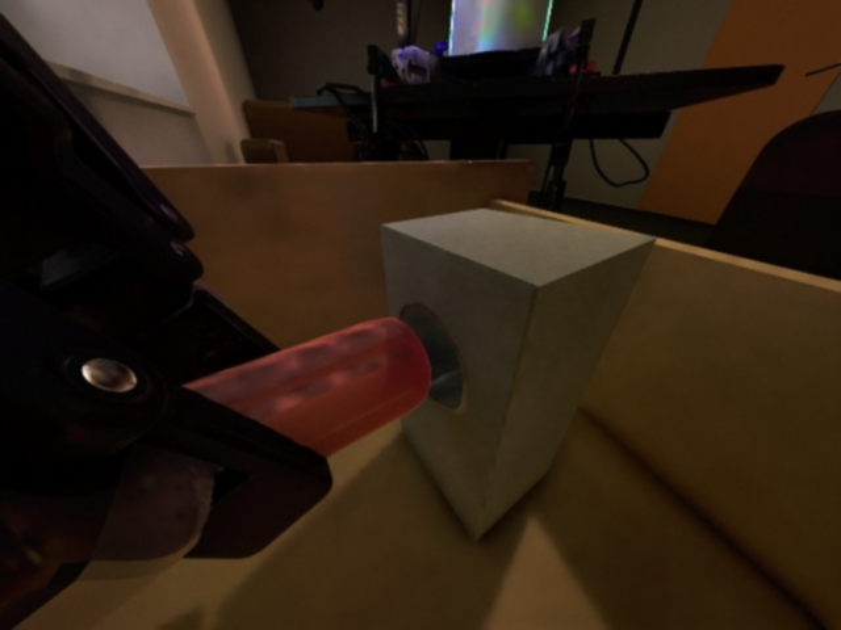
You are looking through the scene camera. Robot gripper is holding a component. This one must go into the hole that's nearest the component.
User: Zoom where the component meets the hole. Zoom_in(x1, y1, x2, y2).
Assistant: zoom_in(210, 210, 510, 510)
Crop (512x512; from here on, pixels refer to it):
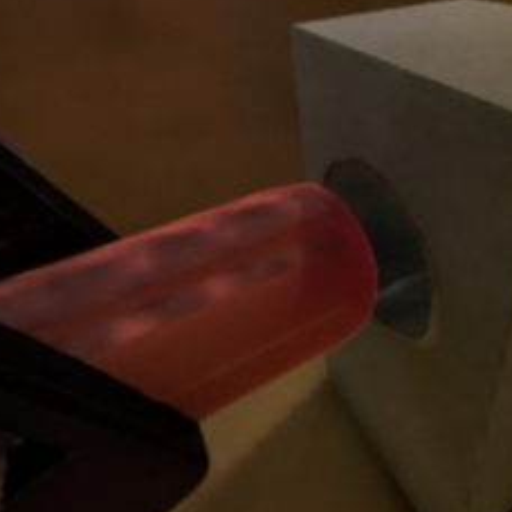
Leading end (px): (353, 242)
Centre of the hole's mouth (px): (372, 254)
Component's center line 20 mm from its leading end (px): (248, 289)
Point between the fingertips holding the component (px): (133, 393)
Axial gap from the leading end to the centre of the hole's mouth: 3.4 mm
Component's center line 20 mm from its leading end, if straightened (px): (248, 288)
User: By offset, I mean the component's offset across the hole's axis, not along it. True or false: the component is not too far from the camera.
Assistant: True
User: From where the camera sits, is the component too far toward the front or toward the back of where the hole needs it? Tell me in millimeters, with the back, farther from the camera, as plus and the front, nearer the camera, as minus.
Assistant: -2.0 mm
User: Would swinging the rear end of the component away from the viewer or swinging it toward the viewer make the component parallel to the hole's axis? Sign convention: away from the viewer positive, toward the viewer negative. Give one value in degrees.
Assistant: -1.3
